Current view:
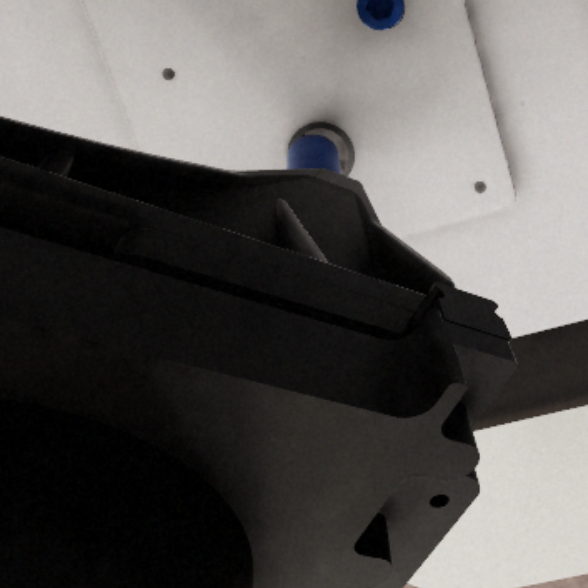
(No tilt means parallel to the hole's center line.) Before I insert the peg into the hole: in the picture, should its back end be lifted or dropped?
Lifted

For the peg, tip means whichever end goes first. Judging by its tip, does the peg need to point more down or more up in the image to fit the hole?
down

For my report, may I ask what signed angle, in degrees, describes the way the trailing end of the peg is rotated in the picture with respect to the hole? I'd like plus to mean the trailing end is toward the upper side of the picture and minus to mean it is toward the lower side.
-15°

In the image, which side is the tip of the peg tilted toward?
Left

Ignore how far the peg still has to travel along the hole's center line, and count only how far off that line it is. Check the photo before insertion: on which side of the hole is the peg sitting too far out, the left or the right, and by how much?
The left, 1.7 mm

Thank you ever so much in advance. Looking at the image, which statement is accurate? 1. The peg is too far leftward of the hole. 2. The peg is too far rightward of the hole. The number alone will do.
1
